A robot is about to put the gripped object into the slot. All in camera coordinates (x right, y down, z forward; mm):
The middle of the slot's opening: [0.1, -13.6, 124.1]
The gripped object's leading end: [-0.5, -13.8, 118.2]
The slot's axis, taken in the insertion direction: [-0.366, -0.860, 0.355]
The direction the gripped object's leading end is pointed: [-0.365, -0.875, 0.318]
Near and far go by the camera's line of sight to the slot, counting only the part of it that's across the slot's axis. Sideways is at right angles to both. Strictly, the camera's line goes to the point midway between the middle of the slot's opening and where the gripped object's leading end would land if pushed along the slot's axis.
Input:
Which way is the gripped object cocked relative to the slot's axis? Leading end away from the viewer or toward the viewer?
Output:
toward

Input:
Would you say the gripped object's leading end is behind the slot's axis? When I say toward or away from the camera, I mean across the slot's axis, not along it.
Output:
no

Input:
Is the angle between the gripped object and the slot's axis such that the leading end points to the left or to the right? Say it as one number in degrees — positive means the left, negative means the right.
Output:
0
